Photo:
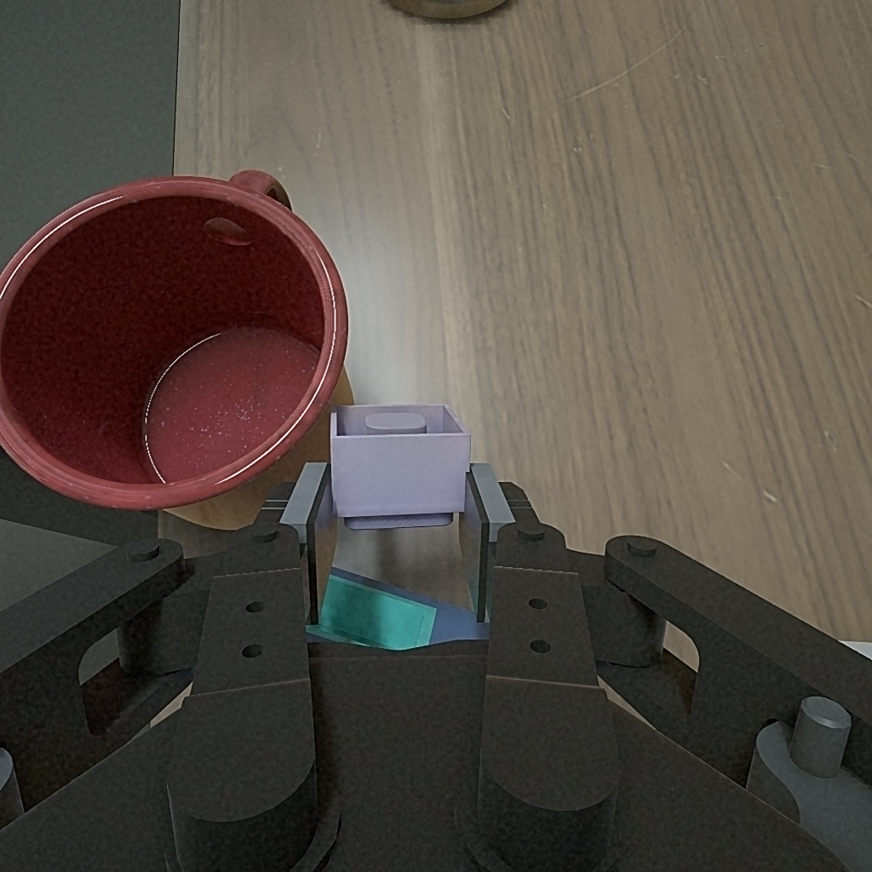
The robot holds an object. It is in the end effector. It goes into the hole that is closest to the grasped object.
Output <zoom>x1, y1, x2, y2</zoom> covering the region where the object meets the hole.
<zoom>150, 340, 540, 730</zoom>
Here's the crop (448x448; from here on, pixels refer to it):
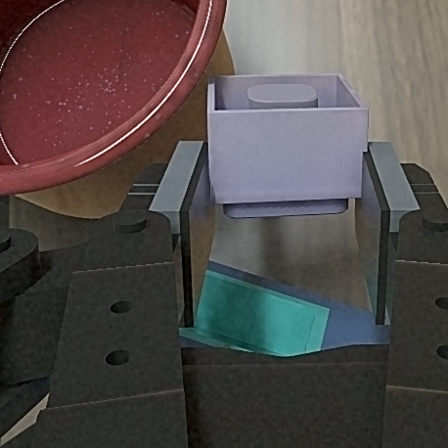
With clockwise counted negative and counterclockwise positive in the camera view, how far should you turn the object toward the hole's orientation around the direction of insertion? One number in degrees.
-16°
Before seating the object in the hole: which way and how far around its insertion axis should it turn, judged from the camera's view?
clockwise 16°
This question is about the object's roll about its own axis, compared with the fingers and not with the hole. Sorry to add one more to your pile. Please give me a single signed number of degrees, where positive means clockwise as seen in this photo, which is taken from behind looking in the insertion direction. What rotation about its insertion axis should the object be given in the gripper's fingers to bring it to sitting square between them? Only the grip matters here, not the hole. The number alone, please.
6
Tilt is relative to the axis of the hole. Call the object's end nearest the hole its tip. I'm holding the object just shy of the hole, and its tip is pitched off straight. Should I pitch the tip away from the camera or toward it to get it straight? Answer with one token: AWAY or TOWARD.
TOWARD
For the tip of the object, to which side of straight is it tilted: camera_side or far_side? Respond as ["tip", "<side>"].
["tip", "far_side"]
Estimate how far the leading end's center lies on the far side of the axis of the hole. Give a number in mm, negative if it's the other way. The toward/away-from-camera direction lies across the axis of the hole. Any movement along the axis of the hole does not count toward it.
-2.1
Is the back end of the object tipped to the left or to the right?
left
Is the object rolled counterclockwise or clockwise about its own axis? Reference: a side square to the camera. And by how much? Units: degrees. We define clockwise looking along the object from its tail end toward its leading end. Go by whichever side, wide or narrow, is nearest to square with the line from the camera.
counterclockwise, 5 degrees
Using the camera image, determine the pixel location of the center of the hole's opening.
(243, 314)
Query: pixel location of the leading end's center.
(282, 192)
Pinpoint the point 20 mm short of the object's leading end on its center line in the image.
(282, 107)
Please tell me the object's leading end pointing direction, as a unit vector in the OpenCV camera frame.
[-0.02, 0.96, 0.27]
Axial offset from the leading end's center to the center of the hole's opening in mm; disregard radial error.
31.1 mm
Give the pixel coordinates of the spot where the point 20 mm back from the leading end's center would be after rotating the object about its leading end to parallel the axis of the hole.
(306, 108)
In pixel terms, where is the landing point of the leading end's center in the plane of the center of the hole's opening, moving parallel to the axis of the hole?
(245, 318)
